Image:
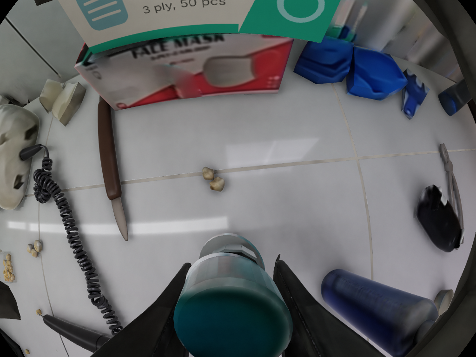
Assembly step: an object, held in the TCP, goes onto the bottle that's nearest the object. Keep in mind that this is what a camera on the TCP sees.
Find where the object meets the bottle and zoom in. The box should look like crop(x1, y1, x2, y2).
crop(160, 177, 340, 357)
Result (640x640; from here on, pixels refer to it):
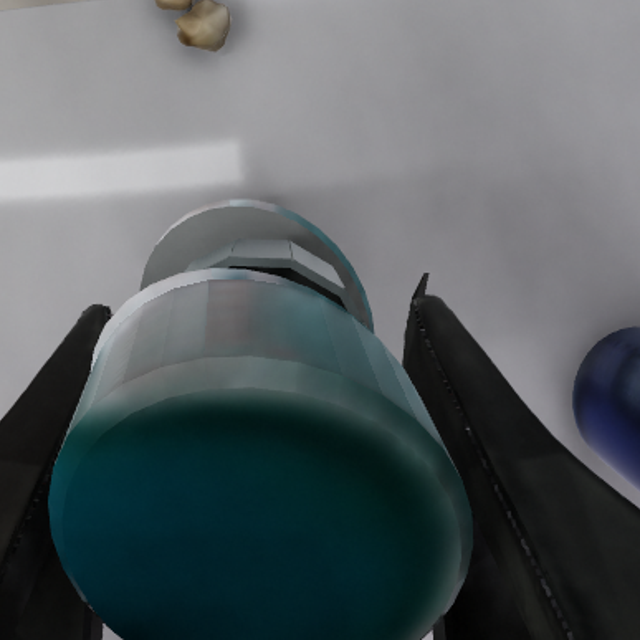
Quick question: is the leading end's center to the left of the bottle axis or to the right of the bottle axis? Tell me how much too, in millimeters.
left, 0.1 mm
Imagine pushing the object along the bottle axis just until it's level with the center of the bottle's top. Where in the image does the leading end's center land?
(254, 401)
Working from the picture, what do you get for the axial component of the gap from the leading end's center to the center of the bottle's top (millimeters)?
12.8 mm
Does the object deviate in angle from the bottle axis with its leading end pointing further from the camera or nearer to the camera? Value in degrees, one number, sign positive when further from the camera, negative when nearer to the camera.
-10
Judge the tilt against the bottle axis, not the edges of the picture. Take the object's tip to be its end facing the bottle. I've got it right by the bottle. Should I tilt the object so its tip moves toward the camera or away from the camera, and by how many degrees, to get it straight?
Tip away from the camera, 10°
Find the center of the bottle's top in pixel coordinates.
(257, 368)
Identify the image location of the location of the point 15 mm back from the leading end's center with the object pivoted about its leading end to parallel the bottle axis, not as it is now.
(247, 497)
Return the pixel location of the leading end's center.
(252, 438)
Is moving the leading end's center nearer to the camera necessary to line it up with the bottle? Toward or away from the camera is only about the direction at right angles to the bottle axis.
yes
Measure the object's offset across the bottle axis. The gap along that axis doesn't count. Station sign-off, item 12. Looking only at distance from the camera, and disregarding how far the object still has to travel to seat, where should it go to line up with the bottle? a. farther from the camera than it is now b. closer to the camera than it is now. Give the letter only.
b
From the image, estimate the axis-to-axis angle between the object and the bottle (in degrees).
10°
